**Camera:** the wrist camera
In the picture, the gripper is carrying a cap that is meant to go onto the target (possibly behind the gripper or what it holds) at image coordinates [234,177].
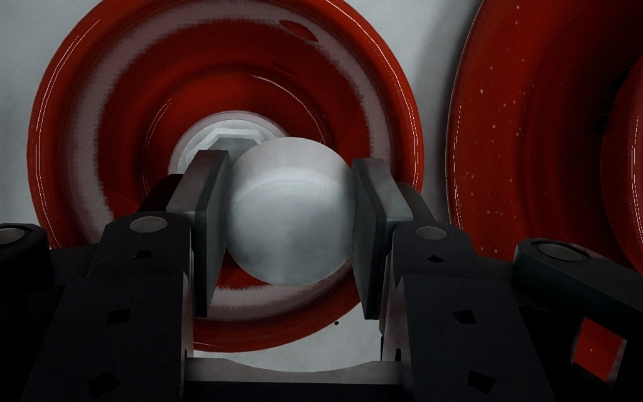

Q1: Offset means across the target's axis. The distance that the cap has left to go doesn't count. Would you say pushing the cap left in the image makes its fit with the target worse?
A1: No
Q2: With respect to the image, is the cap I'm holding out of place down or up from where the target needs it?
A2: down
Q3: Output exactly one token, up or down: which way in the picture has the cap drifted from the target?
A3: down
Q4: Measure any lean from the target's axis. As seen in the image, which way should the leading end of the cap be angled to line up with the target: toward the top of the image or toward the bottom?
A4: bottom
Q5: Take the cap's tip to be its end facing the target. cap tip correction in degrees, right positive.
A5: -5
